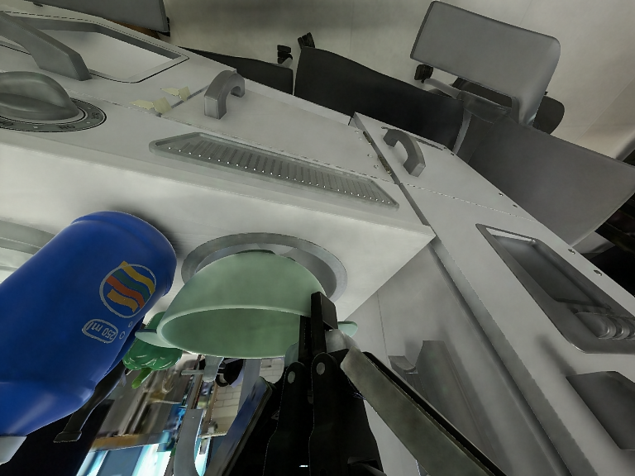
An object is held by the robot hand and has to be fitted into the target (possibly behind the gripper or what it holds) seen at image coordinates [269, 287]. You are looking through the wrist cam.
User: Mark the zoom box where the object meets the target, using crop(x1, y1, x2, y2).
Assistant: crop(70, 20, 430, 380)
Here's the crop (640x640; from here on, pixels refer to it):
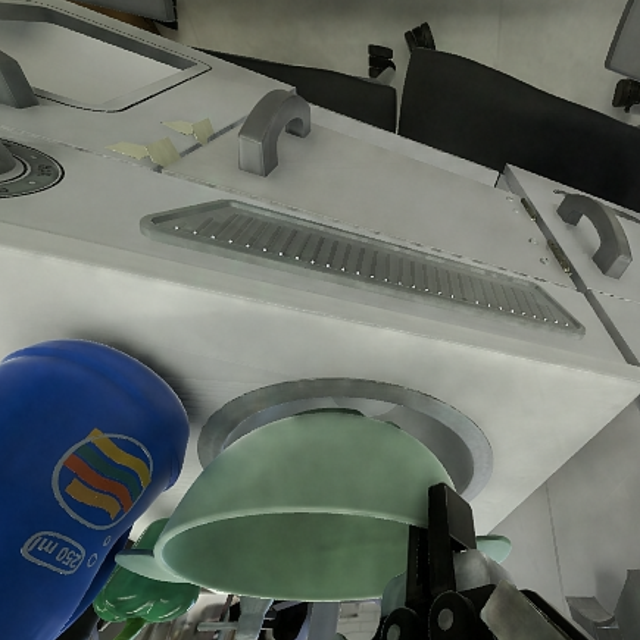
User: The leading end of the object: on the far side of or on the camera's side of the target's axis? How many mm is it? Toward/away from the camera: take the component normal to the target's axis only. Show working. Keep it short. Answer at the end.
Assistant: Leading end at [344, 450], target at [354, 476]
Gap along the axis ≈ 2.6 mm
Pushed straight in, it lands at [345, 446]
Its miss has a component of 28.9 px towards the camera
Scale that way ≈ 0.93 px/mm
Offset = 28.9 / 0.93 = 31.1 mm
Answer: 31.1 mm to the camera's side
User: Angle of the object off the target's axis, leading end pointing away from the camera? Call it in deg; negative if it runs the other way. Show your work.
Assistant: Leading end at [344, 450]
50 mm back along its center line: [328, 551]
If it were straight, that would be at [328, 551]
The difference has a component of 0.7 px away from the camera
At about 0.8 px/mm, that's 0.7 / 0.8 = 0.9 mm
Its back end leans asin(0.9 / 50) = 1° that way, so its leading end points towards the camera
Answer: -1
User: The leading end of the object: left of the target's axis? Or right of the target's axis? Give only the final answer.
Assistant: Left
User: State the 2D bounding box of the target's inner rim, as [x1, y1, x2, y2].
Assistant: [223, 397, 472, 522]
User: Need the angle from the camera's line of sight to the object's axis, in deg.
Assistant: 59
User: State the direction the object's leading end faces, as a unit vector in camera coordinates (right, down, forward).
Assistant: [-0.05, -0.74, 0.67]
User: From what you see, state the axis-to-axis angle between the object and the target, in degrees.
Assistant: 1
